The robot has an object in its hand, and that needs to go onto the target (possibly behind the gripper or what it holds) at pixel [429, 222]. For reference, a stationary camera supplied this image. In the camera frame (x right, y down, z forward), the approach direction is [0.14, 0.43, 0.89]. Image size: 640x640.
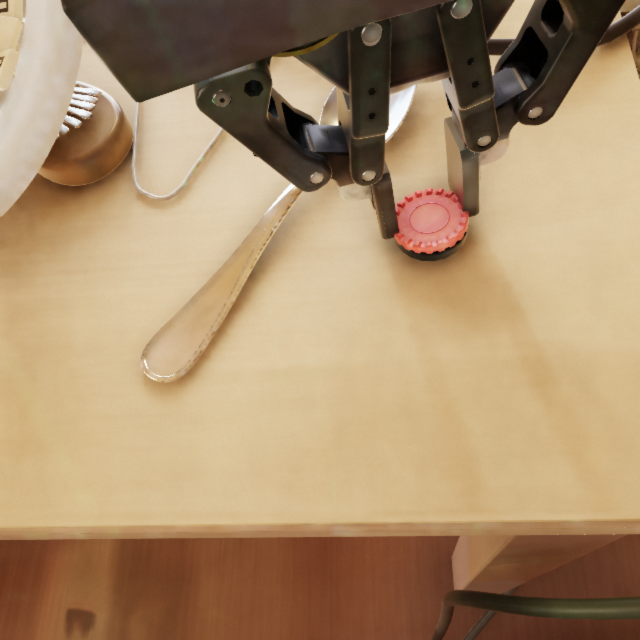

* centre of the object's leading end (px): (430, 224)
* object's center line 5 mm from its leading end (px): (428, 216)
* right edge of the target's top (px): (468, 222)
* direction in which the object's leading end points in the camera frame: [0.24, 0.53, 0.81]
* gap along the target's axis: 3.3 mm
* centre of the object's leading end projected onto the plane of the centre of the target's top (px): (429, 228)
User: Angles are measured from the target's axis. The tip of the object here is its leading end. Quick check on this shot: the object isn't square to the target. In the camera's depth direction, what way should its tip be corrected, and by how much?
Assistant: Away from the camera, 7°
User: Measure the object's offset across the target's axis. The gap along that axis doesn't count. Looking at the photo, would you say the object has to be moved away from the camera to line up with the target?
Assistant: Yes
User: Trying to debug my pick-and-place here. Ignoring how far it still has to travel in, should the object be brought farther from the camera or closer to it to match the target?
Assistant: Farther
